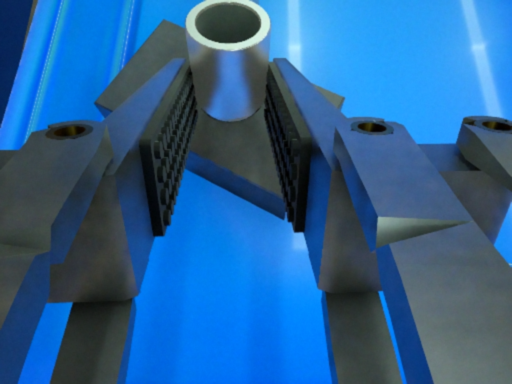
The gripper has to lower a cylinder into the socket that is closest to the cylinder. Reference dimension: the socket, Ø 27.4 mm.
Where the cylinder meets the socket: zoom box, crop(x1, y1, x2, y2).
crop(90, 0, 330, 240)
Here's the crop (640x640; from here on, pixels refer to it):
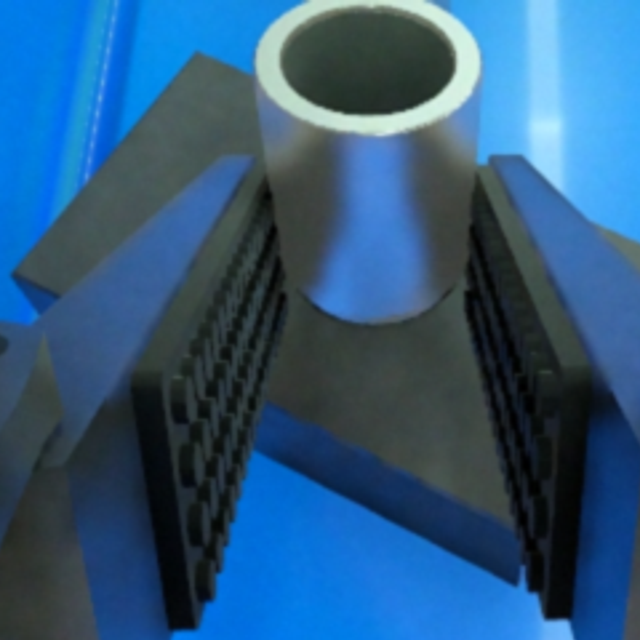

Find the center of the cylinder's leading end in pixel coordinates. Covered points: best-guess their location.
(375,266)

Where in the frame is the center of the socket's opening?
(375,247)

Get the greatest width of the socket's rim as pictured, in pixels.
184

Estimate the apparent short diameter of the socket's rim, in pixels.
152

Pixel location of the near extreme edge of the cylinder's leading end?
(385,325)

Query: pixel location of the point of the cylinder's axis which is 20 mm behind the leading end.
(371,142)

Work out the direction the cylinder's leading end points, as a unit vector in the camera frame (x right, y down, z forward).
[-0.03, 0.51, 0.86]

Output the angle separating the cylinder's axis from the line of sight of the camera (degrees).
44.6

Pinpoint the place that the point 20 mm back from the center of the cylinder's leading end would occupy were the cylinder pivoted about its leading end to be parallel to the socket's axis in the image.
(361,163)

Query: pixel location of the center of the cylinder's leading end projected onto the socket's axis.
(368,195)

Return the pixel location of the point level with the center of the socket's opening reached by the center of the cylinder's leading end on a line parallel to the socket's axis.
(382,314)

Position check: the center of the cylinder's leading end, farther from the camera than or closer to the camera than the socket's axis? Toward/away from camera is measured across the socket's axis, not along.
closer

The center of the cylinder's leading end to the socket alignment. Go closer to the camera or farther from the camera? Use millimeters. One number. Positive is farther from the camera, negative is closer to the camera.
+12

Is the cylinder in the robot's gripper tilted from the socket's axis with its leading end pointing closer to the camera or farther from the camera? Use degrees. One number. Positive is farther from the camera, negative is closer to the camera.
-9.0

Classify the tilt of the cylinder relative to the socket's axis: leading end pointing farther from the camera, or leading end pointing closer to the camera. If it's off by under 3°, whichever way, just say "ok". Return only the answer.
closer

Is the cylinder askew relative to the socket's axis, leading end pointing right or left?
left

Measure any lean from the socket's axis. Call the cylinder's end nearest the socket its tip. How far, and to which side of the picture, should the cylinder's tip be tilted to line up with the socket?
4.4° to the right

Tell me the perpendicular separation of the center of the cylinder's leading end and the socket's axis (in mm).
12
